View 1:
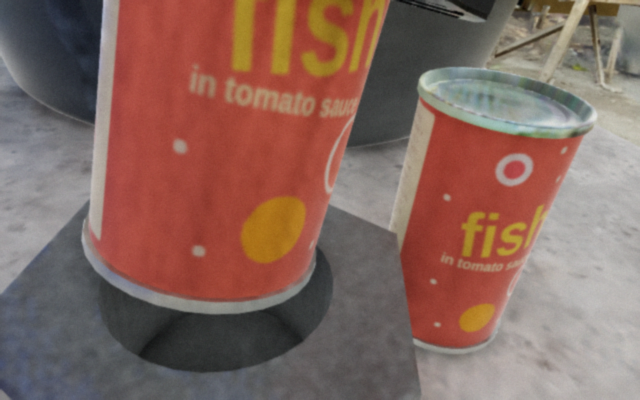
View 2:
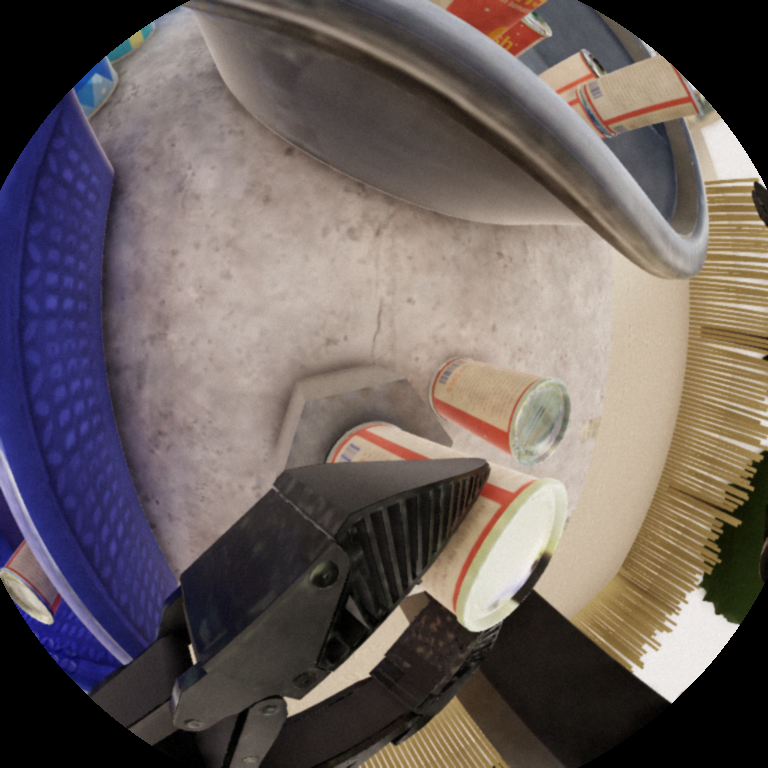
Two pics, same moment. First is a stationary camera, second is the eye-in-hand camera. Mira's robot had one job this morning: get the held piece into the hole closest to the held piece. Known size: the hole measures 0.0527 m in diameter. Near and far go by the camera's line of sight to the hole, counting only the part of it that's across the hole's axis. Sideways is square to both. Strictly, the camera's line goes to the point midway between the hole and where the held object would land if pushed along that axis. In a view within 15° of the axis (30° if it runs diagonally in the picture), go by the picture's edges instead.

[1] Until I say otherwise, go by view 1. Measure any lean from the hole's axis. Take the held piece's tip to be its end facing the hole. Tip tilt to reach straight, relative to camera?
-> 7° away from the camera.
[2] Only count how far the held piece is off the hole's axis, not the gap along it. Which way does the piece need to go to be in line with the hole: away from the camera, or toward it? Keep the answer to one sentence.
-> It needs to go toward the camera.
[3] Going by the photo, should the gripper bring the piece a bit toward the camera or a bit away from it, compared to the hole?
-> A bit toward the camera, 3.3 mm.
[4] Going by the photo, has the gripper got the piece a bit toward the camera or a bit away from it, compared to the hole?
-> A bit away from the camera, 3.3 mm.
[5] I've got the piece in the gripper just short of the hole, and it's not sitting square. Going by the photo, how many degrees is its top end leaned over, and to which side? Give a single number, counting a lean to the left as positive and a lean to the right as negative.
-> -11°
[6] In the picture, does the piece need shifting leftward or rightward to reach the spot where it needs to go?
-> It needs shifting rightward.
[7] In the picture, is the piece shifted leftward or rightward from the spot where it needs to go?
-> It's shifted leftward.
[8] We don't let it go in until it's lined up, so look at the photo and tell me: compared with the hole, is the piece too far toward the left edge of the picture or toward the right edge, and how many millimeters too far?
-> Toward the left edge, 3.2 mm
